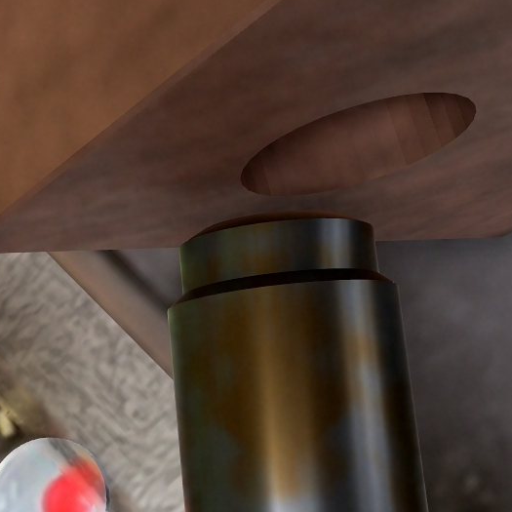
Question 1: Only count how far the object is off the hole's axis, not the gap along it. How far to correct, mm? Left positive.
-15 mm
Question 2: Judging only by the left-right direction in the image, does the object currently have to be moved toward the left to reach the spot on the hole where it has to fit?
No
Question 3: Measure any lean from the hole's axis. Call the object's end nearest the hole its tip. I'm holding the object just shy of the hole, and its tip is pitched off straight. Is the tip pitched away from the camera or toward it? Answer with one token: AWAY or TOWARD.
TOWARD
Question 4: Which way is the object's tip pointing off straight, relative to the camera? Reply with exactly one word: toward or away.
toward
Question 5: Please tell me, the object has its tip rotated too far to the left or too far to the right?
Too far to the right.
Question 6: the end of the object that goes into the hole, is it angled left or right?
right
